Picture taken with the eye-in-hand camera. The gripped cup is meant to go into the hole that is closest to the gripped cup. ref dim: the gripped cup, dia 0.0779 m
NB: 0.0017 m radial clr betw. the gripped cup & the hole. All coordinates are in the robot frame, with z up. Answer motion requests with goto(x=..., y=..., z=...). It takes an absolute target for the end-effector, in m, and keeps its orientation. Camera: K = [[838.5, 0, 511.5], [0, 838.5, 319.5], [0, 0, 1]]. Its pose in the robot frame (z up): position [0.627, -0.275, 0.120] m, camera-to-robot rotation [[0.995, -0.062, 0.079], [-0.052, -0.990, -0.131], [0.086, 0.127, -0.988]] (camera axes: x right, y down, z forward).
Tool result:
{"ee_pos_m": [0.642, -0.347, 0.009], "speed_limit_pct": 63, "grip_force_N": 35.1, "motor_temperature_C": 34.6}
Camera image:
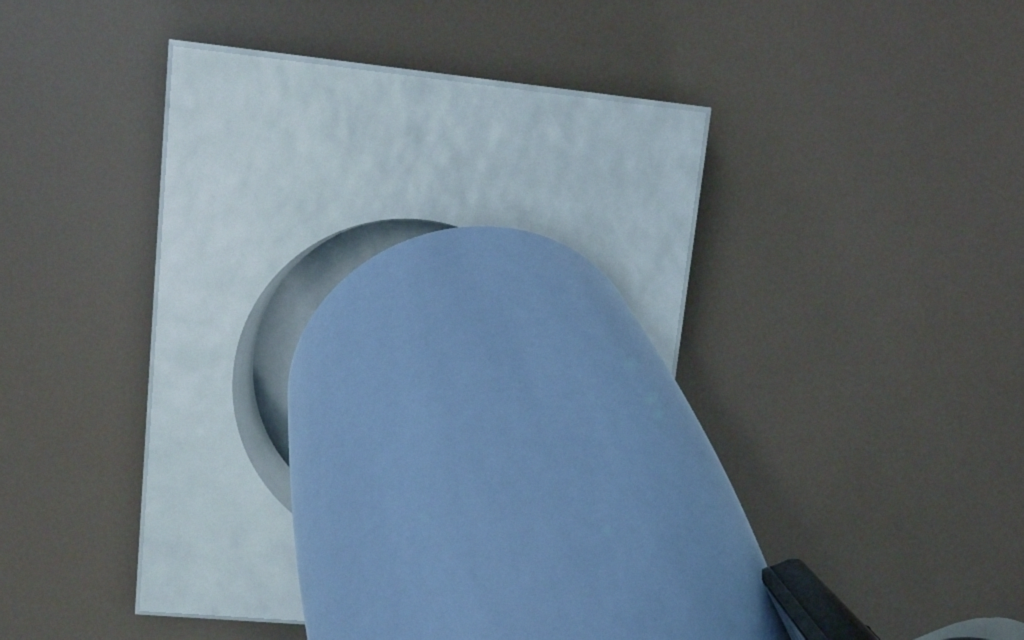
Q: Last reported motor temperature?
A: 34.6 C
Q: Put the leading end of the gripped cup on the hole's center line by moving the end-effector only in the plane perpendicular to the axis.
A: goto(x=0.627, y=-0.349, z=0.009)
